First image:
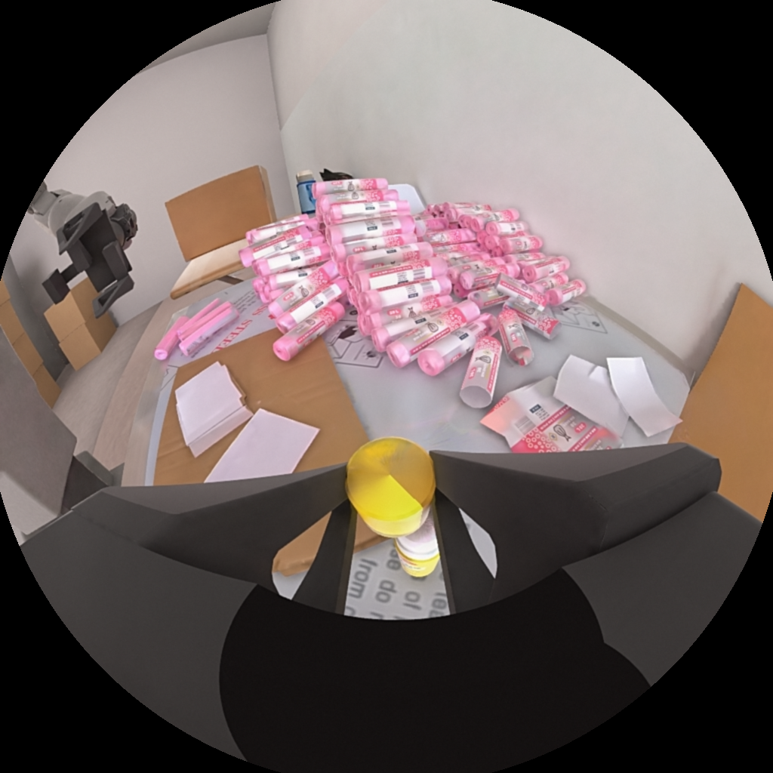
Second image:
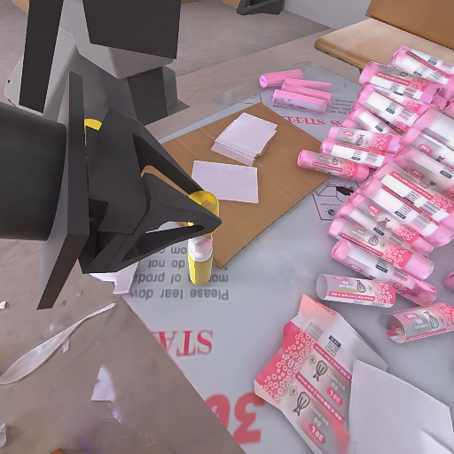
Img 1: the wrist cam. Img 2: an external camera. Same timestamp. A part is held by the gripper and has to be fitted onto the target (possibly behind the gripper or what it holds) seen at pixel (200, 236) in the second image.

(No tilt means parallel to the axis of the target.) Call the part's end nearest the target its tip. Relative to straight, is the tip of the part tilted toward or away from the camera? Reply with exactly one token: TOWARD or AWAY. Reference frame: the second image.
AWAY
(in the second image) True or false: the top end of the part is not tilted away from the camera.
True
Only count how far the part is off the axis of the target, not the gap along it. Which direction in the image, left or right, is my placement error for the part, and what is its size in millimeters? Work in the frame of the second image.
Right, 2.3 mm
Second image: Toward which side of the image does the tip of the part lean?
Right
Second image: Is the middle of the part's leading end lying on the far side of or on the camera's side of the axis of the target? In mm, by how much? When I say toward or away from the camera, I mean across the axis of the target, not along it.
Far side, 10.7 mm
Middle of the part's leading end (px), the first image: (394, 503)
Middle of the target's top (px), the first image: (421, 519)
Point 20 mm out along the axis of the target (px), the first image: (422, 499)
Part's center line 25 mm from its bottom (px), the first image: (390, 480)
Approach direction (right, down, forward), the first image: [0.10, 0.71, 0.70]
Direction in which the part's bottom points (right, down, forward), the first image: [0.07, 0.65, 0.76]
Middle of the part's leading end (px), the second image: (203, 223)
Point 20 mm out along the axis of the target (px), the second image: (200, 223)
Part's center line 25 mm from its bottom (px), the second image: (201, 206)
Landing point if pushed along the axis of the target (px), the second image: (203, 225)
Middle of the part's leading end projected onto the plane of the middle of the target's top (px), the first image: (395, 507)
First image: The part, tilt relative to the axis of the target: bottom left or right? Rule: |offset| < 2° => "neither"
neither
